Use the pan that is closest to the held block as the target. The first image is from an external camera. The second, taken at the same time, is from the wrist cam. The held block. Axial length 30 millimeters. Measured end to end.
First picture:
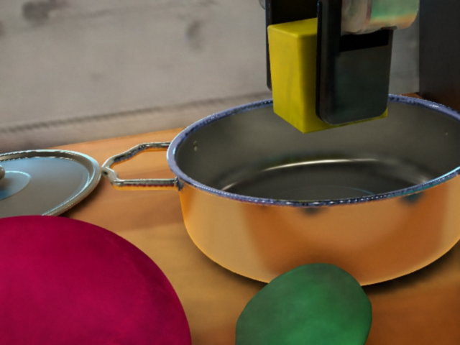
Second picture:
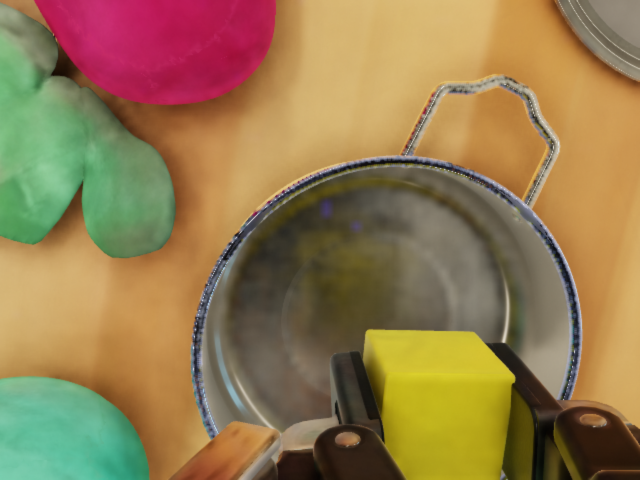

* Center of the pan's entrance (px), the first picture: x=317, y=134
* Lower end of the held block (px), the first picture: x=327, y=115
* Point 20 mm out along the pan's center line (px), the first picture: x=315, y=73
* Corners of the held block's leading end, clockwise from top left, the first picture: x=273, y=113, x=349, y=98, x=388, y=118, x=301, y=135
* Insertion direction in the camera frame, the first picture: [0.10, 0.92, 0.39]
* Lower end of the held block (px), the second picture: x=413, y=385
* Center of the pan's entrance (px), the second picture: x=393, y=356
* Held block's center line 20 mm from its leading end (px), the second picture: x=438, y=420
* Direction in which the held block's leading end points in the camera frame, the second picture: [-0.13, -0.18, 0.98]
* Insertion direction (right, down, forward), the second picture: [-0.12, -0.19, 0.97]
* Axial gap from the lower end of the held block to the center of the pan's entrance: 4.0 mm
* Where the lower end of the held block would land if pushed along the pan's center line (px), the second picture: x=409, y=379
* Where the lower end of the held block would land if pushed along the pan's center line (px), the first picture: x=328, y=126
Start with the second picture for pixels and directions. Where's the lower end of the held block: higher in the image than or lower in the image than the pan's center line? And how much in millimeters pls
6.2 mm lower
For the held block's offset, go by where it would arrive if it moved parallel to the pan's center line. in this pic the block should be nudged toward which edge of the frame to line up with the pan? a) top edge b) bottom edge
a
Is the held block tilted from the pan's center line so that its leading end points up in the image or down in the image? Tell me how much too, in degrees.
1° down
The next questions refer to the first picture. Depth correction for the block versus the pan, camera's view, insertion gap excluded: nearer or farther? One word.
nearer
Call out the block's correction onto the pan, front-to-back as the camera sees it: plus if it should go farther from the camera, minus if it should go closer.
-6.8 mm
